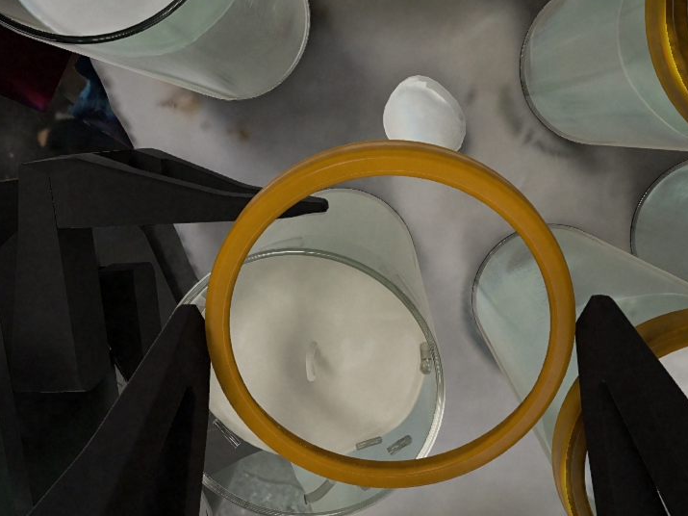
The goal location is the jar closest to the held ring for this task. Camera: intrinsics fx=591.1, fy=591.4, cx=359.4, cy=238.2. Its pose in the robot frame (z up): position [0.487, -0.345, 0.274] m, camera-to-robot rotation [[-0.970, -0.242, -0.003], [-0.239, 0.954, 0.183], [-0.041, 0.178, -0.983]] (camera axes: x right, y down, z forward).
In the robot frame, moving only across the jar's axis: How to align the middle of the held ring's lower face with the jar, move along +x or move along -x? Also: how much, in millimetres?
+x, 15 mm
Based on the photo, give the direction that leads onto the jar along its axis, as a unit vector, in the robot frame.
[0.00, 0.00, -1.00]
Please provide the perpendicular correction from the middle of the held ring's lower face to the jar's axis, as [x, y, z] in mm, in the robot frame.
[15.3, 26.0, 0.0]
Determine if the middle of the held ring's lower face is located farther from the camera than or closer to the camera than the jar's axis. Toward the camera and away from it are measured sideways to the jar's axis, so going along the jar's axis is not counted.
Closer
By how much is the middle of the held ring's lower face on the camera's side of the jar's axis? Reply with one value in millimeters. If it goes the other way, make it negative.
+25
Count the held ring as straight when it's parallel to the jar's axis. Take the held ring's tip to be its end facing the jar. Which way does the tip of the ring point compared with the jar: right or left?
Left
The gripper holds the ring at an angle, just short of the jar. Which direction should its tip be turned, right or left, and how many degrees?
Right, 2 degrees
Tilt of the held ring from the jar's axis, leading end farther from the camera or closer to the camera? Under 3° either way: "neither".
Closer
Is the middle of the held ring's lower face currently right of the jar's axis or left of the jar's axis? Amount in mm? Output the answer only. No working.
Right, 17 mm
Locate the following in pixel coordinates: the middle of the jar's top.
(298,391)
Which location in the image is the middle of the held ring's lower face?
(387,317)
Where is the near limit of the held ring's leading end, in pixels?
(426,142)
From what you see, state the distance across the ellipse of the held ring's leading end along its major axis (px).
355 px
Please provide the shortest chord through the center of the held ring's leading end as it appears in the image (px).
326 px
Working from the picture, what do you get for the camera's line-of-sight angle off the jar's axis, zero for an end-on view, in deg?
26°
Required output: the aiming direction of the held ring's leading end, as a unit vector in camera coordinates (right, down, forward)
[0.03, -0.29, 0.96]
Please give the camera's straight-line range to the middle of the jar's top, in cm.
14.6 cm
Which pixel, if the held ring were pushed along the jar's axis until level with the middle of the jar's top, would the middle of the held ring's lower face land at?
(387,304)
